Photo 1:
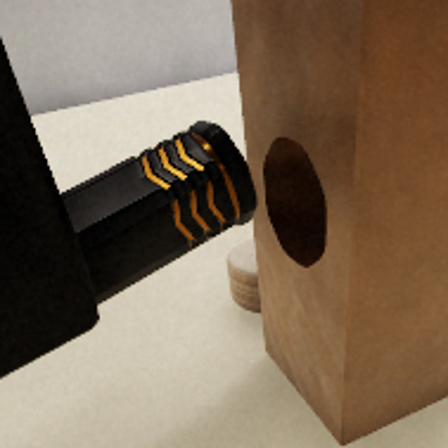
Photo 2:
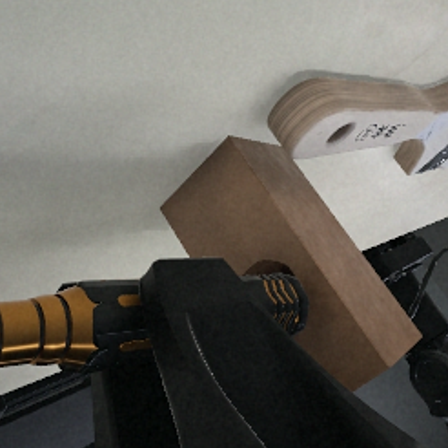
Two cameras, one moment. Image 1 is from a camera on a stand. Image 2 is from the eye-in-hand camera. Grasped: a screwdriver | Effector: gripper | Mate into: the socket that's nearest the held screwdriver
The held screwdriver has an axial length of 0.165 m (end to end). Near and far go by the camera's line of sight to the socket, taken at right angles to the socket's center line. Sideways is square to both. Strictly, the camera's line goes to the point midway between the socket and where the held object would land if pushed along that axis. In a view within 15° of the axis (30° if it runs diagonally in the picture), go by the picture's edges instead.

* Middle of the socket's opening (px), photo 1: [292, 205]
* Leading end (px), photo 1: [229, 170]
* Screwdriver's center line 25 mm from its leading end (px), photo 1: [109, 237]
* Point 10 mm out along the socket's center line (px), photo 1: [243, 219]
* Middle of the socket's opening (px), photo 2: [270, 297]
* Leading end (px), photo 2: [284, 306]
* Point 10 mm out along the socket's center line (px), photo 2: [253, 302]
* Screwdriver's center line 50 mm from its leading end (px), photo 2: [139, 320]
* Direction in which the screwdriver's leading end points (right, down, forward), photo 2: [0.66, 0.07, 0.75]
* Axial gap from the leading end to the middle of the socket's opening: 8.7 mm
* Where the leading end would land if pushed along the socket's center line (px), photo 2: [298, 301]
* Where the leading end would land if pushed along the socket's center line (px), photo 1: [271, 160]
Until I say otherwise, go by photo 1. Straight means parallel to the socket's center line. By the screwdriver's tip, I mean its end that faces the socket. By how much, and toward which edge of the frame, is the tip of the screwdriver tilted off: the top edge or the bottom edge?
13° toward the top edge
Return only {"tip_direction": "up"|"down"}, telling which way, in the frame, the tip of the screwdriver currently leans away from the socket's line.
{"tip_direction": "up"}
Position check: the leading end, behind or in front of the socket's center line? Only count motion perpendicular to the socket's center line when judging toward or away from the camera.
Behind
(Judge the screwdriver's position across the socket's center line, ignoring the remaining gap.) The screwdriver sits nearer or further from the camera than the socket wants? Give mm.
Further, 4.6 mm.
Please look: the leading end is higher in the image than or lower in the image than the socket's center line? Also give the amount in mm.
Higher, 8.8 mm
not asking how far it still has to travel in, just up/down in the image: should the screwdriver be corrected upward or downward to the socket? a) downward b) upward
a
